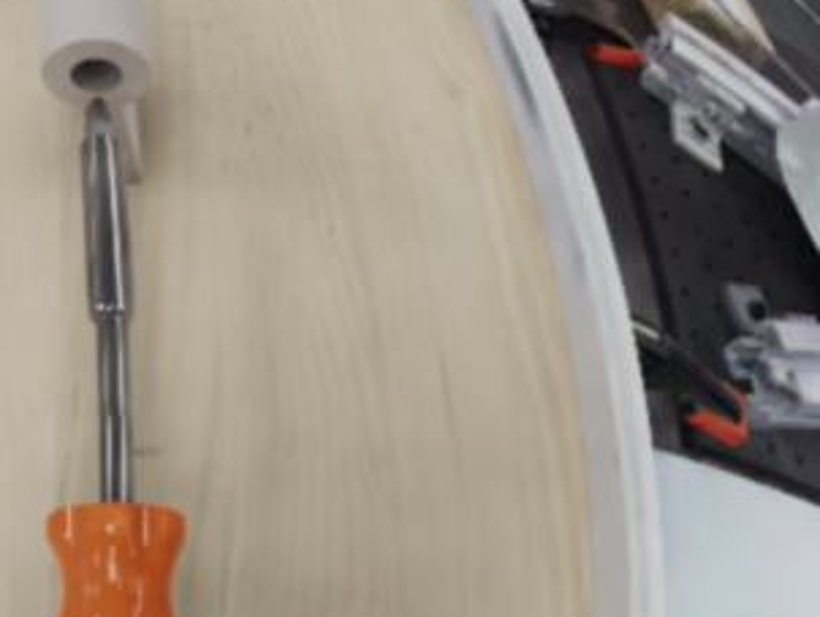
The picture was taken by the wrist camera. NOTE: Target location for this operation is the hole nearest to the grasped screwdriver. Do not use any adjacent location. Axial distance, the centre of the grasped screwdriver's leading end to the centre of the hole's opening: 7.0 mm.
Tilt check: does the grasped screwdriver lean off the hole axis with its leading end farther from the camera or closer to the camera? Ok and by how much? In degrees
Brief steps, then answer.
If it were straight, the grasped screwdriver would be seen about 46° from end-on
It's seen about 51° from end-on
Its back end leans 51 - 46 = 5° farther from the camera, so its leading end points closer to the camera
So: Closer, 5°

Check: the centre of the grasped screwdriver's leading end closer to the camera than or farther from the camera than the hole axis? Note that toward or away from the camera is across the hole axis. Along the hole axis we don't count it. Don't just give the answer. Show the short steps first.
Leading end at [97, 100], hole at [96, 75]
Gap along the axis ≈ 7.0 mm
Pushed straight in, it lands at [96, 81]
Its miss has a component of 5.3 px farther from the camera
Scale that way ≈ 2.7 px/mm
Offset = 5.3 / 2.7 = 2.0 mm
So: Farther

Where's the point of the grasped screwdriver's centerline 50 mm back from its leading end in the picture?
[109, 272]

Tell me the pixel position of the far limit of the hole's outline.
[97, 92]

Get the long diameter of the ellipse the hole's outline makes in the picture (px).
53 px

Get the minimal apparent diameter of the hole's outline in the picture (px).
34 px

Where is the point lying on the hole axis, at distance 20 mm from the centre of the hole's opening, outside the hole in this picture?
[99, 132]

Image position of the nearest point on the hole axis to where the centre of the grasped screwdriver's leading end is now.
[97, 94]

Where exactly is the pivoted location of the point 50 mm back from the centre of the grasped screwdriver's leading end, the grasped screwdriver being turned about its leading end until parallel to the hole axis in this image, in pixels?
[103, 264]
